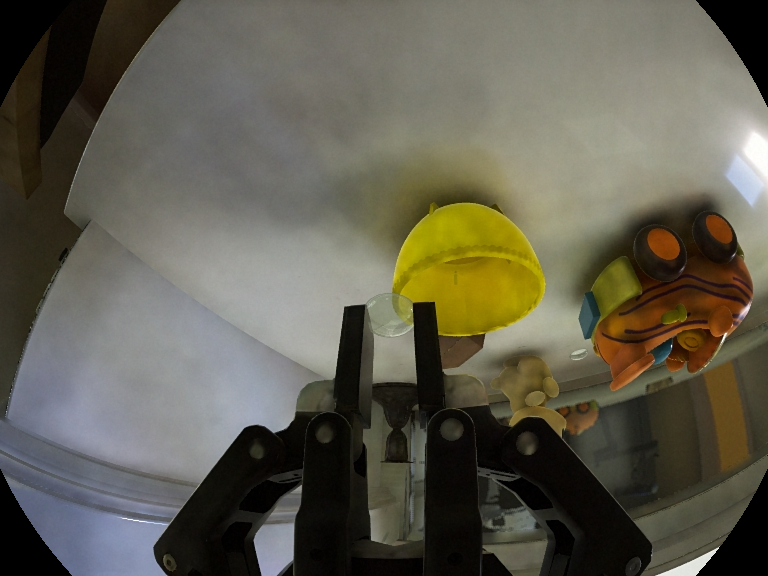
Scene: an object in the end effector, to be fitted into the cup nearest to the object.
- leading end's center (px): x=390, y=311
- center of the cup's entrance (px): x=470, y=303
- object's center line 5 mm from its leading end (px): x=389, y=321
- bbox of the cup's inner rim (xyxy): [398, 257, 539, 334]
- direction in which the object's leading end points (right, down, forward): [0.03, -0.64, 0.77]
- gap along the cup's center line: 0.0037 m
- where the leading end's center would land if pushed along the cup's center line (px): x=390, y=302

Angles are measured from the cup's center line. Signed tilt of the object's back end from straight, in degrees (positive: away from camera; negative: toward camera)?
-16°

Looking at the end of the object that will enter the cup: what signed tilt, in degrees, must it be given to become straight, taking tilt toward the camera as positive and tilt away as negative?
16°

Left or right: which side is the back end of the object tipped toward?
Right

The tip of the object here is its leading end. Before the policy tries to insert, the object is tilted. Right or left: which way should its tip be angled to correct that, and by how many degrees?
Right, 3 degrees

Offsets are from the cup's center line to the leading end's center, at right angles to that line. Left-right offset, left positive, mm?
29.2 mm

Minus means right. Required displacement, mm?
-29.2 mm
